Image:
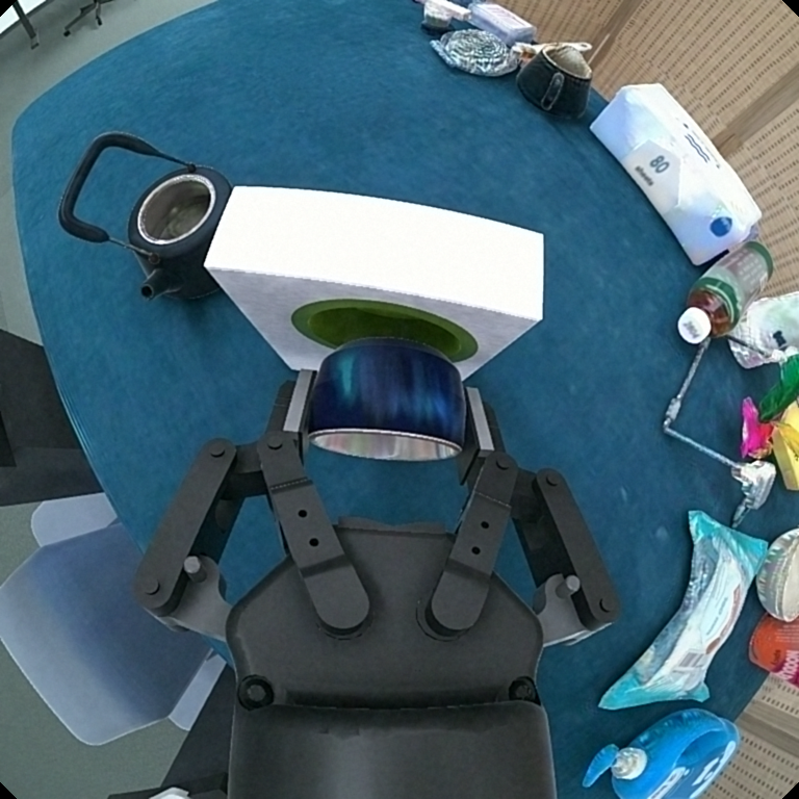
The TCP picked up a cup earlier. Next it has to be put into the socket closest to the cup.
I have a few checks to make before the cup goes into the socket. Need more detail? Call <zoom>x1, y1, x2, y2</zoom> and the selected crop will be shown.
<zoom>220, 250, 510, 540</zoom>
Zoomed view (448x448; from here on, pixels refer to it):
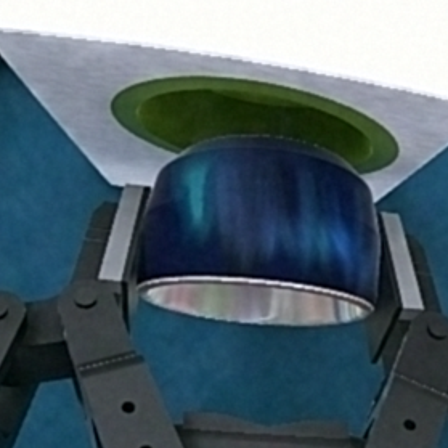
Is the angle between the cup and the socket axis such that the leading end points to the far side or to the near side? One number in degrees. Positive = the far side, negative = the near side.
8.4
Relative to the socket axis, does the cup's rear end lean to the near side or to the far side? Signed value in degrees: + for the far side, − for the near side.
-8.4
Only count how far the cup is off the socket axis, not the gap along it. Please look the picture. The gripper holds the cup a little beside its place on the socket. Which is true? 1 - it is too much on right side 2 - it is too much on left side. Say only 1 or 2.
1
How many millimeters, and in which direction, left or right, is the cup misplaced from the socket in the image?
5.0 mm, right
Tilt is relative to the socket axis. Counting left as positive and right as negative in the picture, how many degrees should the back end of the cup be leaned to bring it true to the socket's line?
3.6°
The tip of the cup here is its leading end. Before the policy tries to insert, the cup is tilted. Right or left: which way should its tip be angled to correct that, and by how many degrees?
Right, 3.6 degrees
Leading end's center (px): (265, 173)
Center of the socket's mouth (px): (253, 137)
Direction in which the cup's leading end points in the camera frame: [0.08, -0.95, 0.29]
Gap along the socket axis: 8.8 mm
